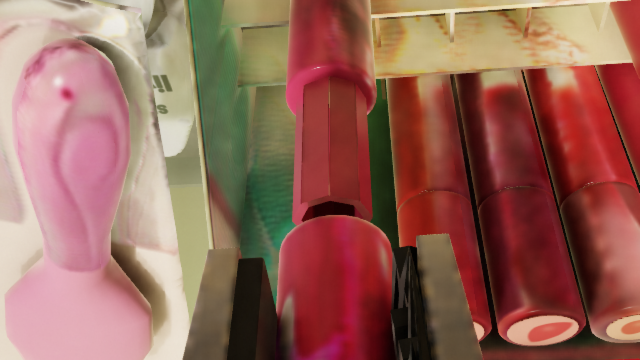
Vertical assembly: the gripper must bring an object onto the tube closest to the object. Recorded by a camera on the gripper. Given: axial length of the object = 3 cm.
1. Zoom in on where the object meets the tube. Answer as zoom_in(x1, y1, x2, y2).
zoom_in(230, 50, 540, 360)
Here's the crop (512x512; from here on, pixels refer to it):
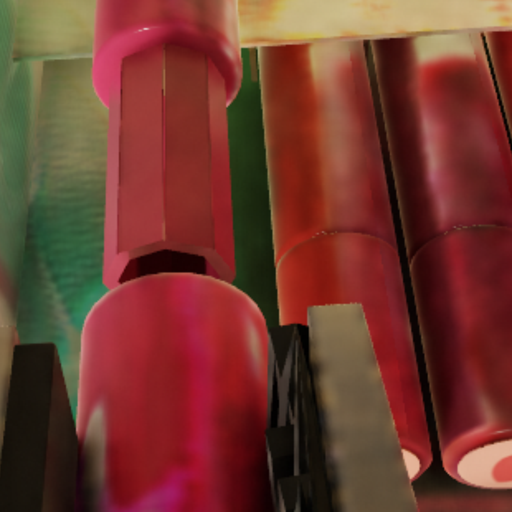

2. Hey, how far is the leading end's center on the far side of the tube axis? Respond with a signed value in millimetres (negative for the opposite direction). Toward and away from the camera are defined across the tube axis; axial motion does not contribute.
-2.1

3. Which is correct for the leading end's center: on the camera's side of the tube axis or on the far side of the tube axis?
camera's side

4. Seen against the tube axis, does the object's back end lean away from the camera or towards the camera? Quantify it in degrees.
towards, 12°

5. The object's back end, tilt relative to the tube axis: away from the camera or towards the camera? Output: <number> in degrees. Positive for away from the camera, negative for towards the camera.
-12
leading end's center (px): [174, 335]
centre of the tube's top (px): [168, 279]
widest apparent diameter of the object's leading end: 185 px
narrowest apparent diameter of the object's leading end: 126 px
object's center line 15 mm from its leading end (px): [178, 471]
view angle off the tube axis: 56°
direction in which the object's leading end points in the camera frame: [0.00, -0.65, 0.76]
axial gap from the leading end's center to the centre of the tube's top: 7.7 mm
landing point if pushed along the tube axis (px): [173, 267]
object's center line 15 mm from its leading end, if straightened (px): [176, 490]
